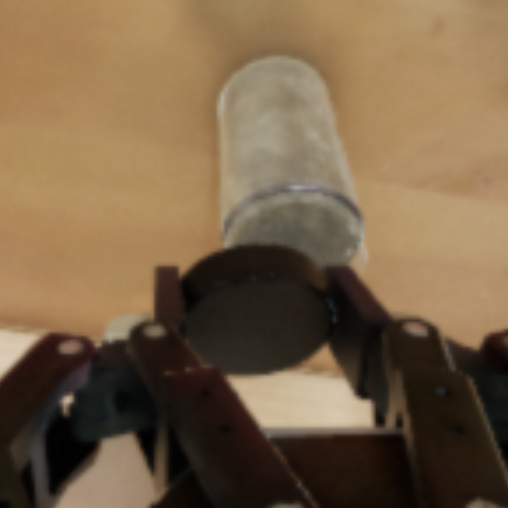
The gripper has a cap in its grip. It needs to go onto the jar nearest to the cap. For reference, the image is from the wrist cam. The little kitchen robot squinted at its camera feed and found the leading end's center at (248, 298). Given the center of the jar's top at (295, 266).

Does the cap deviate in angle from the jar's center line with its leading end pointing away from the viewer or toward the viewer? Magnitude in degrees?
1 deg away

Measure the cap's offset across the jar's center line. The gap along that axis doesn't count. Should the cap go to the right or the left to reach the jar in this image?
The right

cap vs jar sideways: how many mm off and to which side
14.3 mm, left

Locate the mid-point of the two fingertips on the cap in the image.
(247, 291)

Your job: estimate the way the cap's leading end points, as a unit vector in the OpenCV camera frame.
[-0.02, -0.68, 0.73]

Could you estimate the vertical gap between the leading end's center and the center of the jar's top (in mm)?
8.8

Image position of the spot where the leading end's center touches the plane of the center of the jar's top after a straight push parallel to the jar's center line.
(247, 275)
